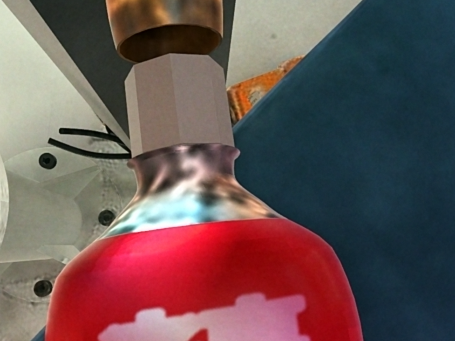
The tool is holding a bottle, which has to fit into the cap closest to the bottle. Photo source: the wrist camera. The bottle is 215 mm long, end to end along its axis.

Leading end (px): [173, 74]
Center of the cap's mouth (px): [169, 46]
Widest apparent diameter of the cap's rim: 100 px
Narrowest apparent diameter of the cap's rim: 38 px
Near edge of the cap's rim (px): [167, 25]
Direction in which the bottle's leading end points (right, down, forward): [-0.11, -0.97, 0.23]
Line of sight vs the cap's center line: 68 degrees
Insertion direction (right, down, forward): [-0.12, -0.98, 0.16]
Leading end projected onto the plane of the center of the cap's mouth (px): [169, 41]

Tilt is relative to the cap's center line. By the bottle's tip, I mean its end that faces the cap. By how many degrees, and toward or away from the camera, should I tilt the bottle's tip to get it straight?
4 degrees, toward the camera.

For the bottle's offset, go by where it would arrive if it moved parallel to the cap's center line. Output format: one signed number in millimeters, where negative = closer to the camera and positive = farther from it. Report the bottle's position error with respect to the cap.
-3
